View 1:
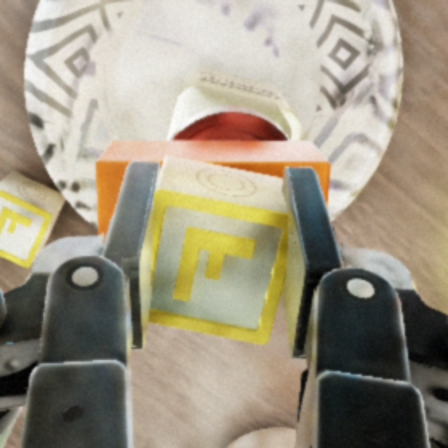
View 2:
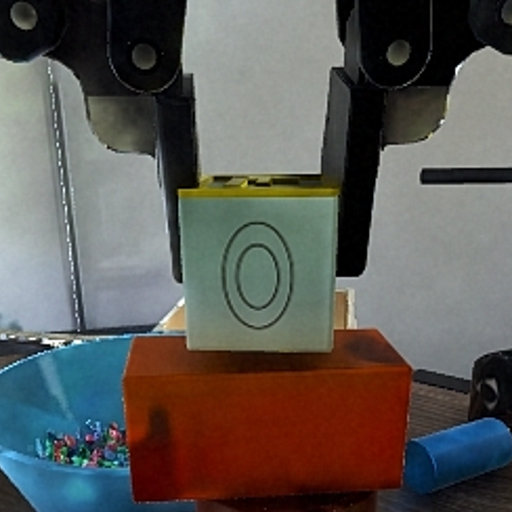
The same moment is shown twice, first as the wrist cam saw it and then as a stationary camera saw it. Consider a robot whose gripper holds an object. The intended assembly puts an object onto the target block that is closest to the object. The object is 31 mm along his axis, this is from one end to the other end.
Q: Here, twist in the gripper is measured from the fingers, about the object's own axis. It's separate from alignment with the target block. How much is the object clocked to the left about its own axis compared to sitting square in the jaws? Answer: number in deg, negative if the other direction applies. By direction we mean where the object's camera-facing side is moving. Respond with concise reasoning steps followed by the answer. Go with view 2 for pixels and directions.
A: Across its leading end, its midline runs from (197, 329) to (332, 331)
Square in the fingers, that would run from (196, 332) to (331, 327)
So it's rolled about 10° to the left
So: +10

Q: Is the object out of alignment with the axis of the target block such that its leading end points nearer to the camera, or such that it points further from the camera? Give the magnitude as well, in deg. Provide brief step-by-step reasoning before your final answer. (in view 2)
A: If it were straight, the object would be seen about 73° from end-on
It's seen about 73° from end-on
Its tail end leans 73 - 73 = 0°
So: 0 degrees

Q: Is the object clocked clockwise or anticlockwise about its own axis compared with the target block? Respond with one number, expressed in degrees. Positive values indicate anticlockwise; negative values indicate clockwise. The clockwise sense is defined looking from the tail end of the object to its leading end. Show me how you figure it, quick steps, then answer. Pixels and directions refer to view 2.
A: Across its leading end, its midline runs from (197, 329) to (332, 331)
Matched to the target block, that would run from (196, 333) to (330, 327)
So it's rolled about 11° clockwise
So: -11

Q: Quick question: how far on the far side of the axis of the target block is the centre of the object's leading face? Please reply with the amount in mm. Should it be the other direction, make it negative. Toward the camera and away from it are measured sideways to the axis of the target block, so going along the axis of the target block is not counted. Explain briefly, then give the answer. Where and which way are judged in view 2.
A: View 2: leading end at (264, 330), target block at (263, 349)
View 1: leading end at (212, 221), target block at (211, 216)
Let g be the gap along the axis, d the offset away from view 2's camera, and s the offset to the right in view 2
s ≈ 0.3 mm
In view 2 it looks 4.2 mm out along the axis: 0.95 g + 0.32 d = 4.2
In view 1 it looks 1.3 mm out along the axis: 0.31 g - 0.94 d + 0.15 s = 1.3
Solving: g = 4.4 mm, d = 0.1 mm
So: +0.1
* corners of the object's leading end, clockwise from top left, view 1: (165, 153), (284, 177), (256, 284), (144, 262)
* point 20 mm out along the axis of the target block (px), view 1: (212, 243)
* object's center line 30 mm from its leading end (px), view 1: (212, 268)
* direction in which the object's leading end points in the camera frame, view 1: [0.06, -0.34, 0.94]
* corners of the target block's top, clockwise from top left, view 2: (131, 334), (378, 326), (415, 367), (120, 378)
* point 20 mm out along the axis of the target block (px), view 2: (263, 258)
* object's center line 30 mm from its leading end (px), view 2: (262, 185)
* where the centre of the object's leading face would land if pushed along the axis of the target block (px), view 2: (264, 349)
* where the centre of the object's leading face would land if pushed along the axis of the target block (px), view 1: (212, 215)
